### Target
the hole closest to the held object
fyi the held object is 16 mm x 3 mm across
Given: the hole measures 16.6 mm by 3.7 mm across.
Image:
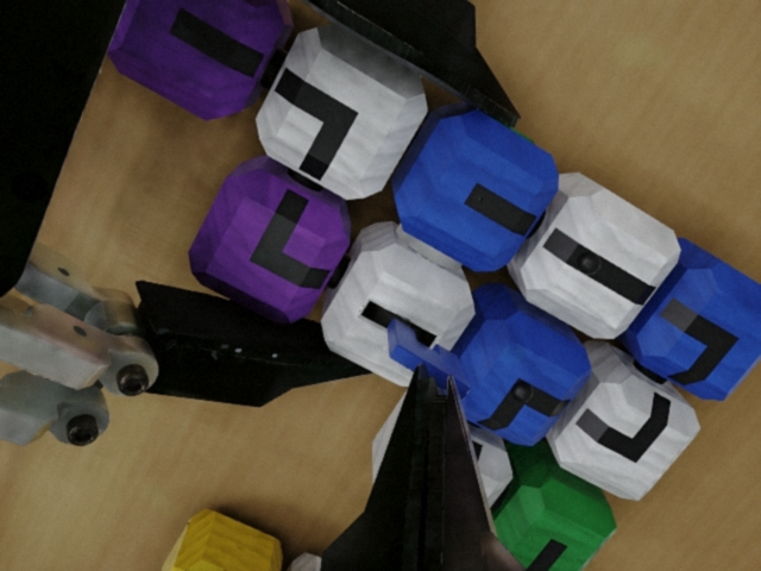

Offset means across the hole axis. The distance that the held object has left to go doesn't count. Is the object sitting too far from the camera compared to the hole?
Yes
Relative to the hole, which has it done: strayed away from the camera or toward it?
away
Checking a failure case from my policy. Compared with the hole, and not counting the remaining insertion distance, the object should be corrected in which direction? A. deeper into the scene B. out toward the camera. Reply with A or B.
B
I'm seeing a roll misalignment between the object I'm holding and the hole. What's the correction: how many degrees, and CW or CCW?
2.0° CCW
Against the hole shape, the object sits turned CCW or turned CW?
CW
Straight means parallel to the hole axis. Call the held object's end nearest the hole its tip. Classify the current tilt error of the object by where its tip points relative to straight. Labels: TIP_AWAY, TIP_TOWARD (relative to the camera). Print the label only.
TIP_AWAY
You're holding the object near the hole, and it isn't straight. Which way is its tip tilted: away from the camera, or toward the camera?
away
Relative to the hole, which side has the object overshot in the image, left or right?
Right
